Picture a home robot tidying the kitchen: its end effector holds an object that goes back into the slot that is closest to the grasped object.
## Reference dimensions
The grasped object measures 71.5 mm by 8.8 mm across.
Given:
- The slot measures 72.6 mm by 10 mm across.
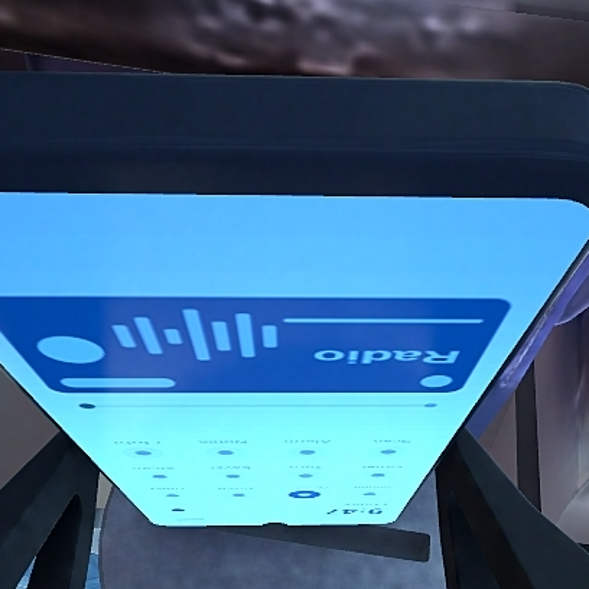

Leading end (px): (275, 512)
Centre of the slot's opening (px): (315, 531)
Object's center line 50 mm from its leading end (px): (270, 465)
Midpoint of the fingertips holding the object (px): (268, 437)
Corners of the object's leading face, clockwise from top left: (165, 498), (383, 496), (385, 526), (163, 528)
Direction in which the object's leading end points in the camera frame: [-0.04, 0.34, 0.94]
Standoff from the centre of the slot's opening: 0.0161 m
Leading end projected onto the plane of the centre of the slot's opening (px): (273, 533)
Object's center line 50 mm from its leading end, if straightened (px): (283, 423)
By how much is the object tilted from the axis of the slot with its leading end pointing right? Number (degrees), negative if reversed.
1
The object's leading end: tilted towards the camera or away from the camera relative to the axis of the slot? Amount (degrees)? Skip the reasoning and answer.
Away, 12°
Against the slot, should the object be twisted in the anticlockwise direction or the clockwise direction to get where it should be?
clockwise
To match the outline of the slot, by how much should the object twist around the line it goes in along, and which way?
Clockwise, 9°.
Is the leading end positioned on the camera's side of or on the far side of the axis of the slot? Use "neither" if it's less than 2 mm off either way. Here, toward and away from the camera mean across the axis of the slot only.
Camera's side
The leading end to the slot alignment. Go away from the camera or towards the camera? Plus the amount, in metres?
Away, 0.0028 m
